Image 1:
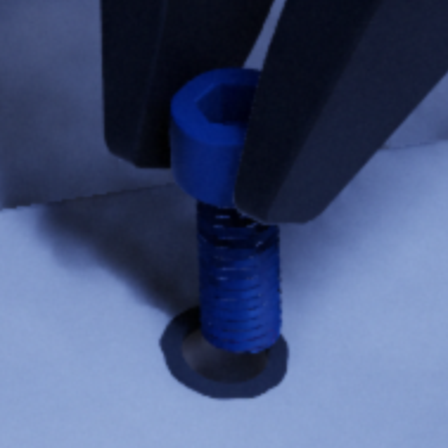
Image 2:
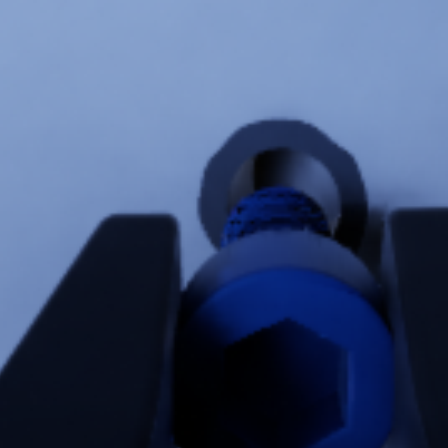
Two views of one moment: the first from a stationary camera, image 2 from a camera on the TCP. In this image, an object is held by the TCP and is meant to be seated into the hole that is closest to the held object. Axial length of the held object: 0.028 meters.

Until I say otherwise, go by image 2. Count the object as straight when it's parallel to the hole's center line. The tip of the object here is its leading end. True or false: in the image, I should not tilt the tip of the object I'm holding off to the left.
True
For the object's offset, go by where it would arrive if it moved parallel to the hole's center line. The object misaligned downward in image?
Yes
